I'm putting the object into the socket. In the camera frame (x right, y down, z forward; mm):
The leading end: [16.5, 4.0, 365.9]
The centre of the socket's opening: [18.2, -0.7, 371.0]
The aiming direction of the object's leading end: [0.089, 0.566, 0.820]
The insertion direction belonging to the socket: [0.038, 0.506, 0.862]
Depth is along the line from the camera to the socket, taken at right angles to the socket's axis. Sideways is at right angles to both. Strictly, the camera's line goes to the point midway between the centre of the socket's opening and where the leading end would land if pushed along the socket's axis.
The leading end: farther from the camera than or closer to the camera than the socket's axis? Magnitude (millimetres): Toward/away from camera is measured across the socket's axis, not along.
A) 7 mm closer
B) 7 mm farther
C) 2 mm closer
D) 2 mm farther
A

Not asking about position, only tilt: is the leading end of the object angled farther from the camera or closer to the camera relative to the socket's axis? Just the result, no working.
Closer

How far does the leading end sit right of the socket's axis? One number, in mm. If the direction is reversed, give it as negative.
-1

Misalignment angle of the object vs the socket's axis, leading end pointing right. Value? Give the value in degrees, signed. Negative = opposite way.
3.1
